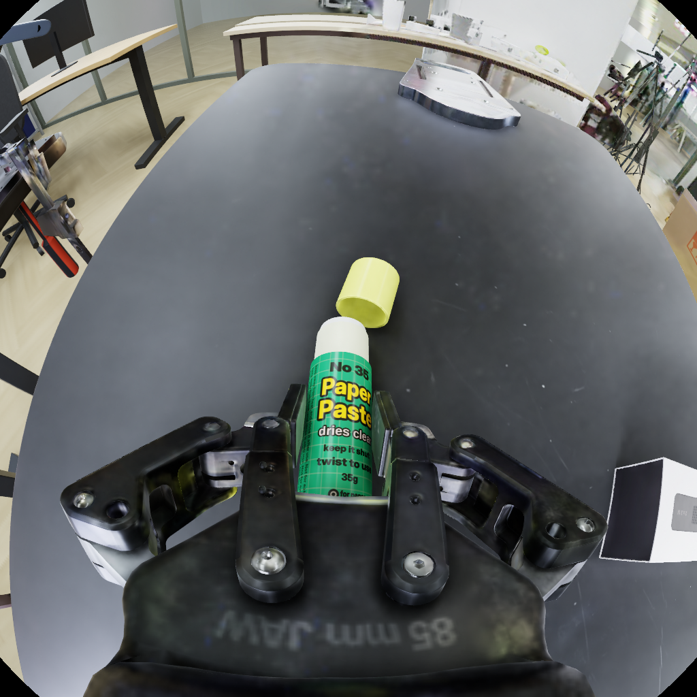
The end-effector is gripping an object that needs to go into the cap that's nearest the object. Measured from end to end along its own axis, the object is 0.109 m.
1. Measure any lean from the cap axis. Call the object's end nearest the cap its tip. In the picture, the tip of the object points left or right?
left
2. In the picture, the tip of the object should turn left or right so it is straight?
right
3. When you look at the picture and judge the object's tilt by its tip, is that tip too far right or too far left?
The tip is too far left.
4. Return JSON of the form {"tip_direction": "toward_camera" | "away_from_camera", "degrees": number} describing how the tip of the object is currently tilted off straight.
{"tip_direction": "away_from_camera", "degrees": 15}
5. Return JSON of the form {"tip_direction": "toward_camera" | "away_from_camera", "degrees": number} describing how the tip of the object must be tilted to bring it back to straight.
{"tip_direction": "toward_camera", "degrees": 15}
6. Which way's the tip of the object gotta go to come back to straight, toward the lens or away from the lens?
Toward
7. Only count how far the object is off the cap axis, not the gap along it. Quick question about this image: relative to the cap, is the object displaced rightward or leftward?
It's displaced leftward.
